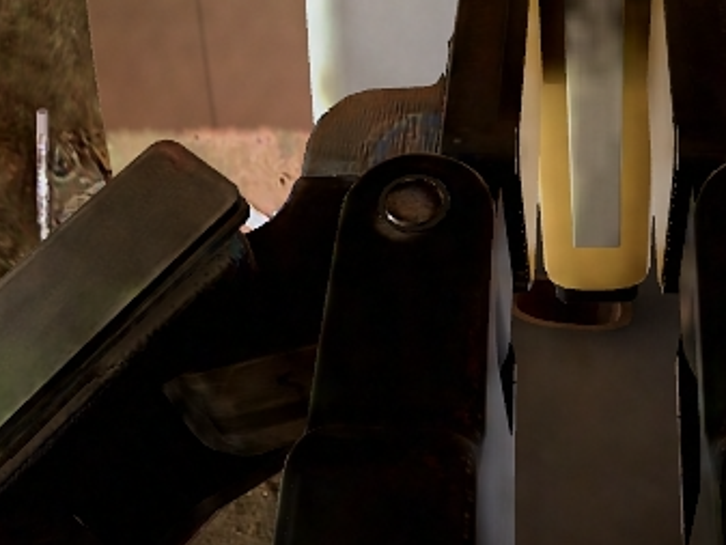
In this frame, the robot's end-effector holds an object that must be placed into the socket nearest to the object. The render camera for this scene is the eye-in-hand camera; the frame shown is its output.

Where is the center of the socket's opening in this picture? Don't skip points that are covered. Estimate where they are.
[568, 301]
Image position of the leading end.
[597, 288]
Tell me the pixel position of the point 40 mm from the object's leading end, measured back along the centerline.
[595, 89]
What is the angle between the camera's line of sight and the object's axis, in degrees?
36°
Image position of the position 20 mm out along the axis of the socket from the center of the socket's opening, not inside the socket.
[587, 195]
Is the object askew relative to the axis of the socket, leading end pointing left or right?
right
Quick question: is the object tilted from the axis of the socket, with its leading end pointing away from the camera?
yes
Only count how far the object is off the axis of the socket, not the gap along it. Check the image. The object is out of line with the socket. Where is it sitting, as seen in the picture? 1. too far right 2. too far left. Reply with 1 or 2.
1
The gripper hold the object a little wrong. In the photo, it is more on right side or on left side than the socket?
Right side
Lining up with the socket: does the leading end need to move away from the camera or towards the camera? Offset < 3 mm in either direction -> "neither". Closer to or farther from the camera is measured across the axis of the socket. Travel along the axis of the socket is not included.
neither
